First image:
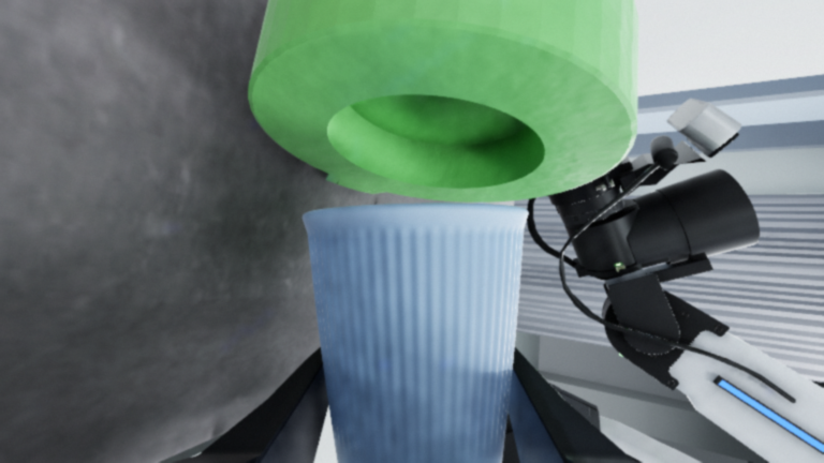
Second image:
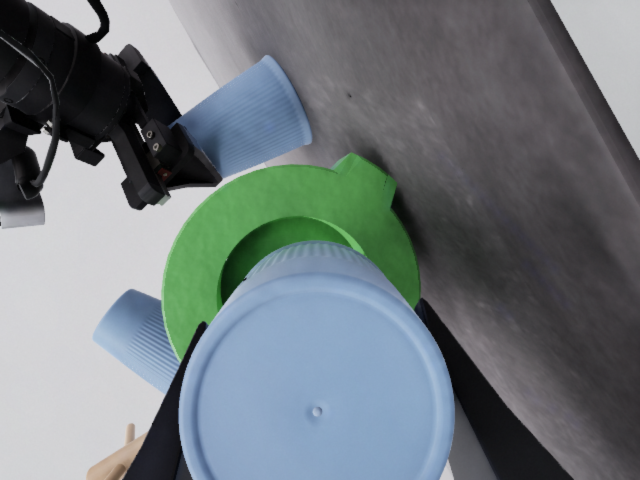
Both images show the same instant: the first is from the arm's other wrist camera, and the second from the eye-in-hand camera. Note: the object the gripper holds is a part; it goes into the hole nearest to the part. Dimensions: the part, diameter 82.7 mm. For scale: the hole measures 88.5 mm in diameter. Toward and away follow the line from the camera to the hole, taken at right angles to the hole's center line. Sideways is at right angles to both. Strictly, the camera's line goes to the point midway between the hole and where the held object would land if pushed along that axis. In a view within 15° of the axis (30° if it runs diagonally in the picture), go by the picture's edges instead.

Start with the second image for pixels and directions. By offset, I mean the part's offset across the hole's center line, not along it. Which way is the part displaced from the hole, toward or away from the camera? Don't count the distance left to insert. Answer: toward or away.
away

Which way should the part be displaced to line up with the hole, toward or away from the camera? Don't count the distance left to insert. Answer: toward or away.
toward

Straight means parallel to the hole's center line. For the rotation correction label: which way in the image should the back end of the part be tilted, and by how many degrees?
Right, 4°

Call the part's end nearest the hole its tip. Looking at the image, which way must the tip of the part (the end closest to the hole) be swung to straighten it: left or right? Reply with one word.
left

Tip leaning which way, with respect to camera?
Away from the camera.

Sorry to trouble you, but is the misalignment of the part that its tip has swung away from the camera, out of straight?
Yes
